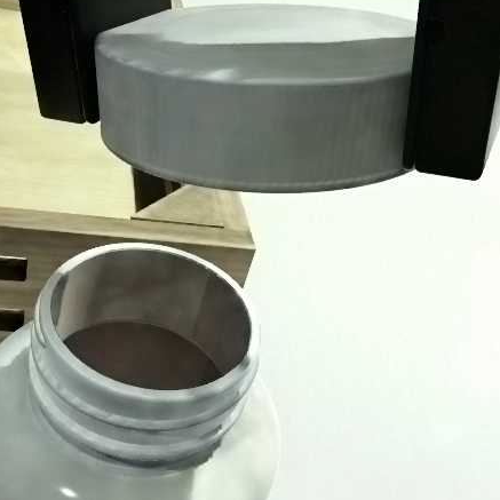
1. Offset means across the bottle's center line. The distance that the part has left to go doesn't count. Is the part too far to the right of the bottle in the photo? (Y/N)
Y

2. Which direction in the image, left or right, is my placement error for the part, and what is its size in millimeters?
Right, 8.4 mm

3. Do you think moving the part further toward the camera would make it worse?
Yes

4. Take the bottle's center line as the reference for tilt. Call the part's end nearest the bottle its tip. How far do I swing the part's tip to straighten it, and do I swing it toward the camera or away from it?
7°, away from the camera

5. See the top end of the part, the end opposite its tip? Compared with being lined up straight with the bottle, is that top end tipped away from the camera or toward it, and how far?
Away from the camera, 7 degrees.

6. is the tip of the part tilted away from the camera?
no

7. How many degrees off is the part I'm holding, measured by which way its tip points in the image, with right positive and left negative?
15°

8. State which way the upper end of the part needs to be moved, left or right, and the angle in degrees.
Right, 15 degrees

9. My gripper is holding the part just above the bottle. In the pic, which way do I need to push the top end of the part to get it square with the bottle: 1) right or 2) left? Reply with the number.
1
